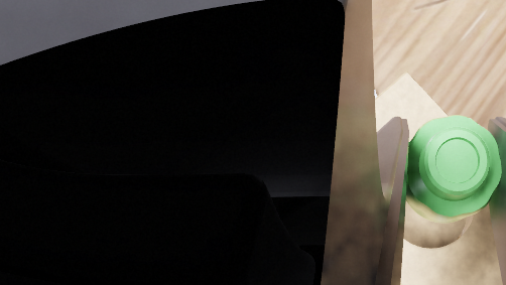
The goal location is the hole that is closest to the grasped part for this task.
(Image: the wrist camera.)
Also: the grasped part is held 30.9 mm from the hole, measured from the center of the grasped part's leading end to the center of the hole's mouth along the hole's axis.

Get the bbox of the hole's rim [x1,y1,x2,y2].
[386, 154, 476, 248]

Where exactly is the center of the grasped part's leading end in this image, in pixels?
(444,175)

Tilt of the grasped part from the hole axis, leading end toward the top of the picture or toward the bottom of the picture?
Up

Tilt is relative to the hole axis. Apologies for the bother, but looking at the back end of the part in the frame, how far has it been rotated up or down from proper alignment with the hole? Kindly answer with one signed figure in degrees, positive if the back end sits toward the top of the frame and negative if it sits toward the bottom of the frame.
-5.1°

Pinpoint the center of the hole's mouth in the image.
(431,199)

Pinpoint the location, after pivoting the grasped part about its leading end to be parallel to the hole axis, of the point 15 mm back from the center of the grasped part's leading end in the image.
(452,160)

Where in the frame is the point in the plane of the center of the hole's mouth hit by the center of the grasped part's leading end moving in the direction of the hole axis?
(430,199)

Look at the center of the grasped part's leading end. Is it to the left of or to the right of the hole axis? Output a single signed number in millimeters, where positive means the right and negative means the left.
-0.2

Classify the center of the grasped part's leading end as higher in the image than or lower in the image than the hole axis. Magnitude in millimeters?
0.0 mm

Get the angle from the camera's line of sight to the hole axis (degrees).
9.6°

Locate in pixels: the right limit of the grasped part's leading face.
(488,176)
